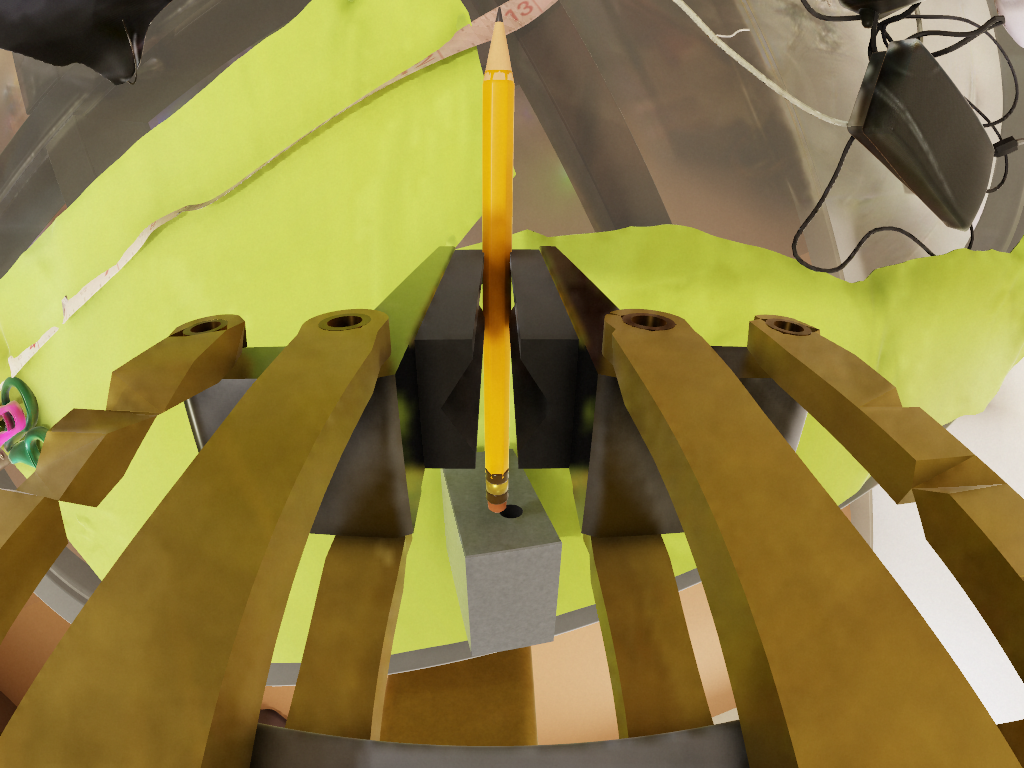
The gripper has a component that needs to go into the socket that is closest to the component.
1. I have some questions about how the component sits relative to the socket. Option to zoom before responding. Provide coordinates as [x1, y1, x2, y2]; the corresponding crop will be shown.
[440, 410, 590, 560]
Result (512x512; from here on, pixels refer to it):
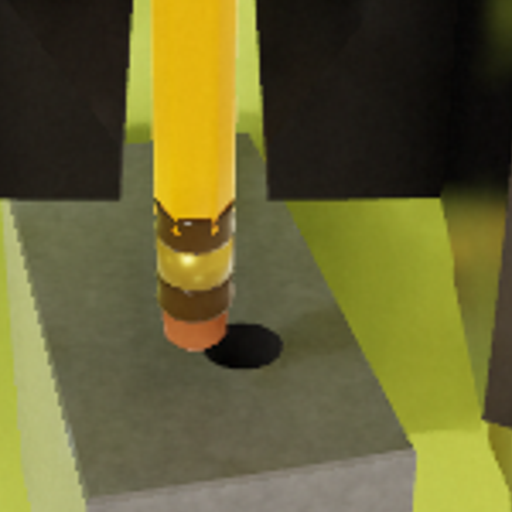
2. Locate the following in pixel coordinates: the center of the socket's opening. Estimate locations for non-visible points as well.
(242, 345)
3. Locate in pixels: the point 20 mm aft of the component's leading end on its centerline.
(194, 178)
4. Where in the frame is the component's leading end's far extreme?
(195, 315)
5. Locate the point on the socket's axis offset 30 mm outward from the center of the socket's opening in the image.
(244, 86)
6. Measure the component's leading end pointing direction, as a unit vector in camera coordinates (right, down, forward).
[-0.01, 0.87, 0.50]
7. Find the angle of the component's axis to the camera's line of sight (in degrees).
46
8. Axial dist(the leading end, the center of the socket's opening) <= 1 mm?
No
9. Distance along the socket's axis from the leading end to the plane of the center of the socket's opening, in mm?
5.7 mm
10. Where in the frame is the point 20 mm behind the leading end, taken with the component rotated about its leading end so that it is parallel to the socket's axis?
(193, 160)
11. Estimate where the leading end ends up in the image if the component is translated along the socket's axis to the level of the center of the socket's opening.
(195, 383)
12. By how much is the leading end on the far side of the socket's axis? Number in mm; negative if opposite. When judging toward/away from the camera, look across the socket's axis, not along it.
-6.5
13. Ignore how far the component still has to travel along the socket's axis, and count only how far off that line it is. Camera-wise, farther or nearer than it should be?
Nearer
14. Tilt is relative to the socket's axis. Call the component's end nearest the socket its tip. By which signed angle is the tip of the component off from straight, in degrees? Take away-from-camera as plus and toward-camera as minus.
+9°
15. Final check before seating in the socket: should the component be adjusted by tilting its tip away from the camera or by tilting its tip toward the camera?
It should be adjusted by tilting its tip 9° toward the camera.
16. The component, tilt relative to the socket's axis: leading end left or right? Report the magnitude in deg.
0°
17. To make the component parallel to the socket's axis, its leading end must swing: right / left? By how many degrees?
0°
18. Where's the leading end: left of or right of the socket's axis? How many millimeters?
4.7 mm left
